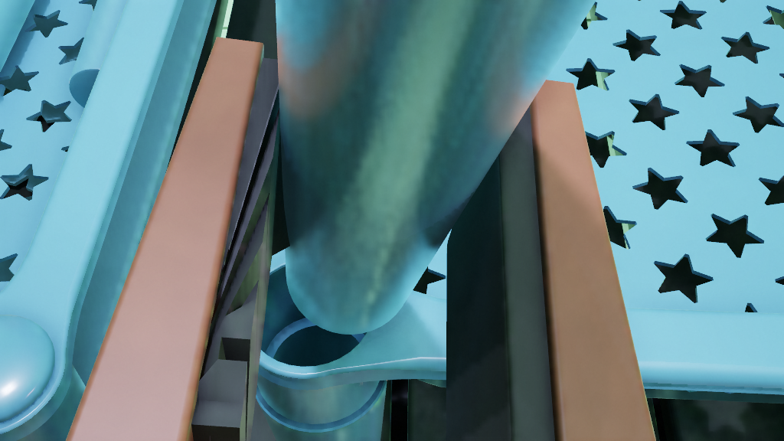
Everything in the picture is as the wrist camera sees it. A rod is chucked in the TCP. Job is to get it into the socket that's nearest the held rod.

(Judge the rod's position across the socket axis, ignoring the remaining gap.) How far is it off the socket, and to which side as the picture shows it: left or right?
6 mm to the right
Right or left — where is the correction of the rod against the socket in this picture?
Left
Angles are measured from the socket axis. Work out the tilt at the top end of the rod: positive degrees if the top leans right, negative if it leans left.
+4.8°
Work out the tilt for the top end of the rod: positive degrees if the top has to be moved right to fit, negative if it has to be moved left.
-4.8°
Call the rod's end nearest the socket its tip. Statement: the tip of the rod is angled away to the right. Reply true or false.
false
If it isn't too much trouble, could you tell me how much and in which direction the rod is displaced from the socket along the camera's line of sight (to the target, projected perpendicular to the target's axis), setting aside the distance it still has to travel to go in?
4 mm toward the camera
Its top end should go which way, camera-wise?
Away from the camera.
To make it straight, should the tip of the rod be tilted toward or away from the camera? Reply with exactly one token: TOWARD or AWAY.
TOWARD
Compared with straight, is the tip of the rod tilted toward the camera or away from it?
The tip is tilted 19.6° away from the camera.
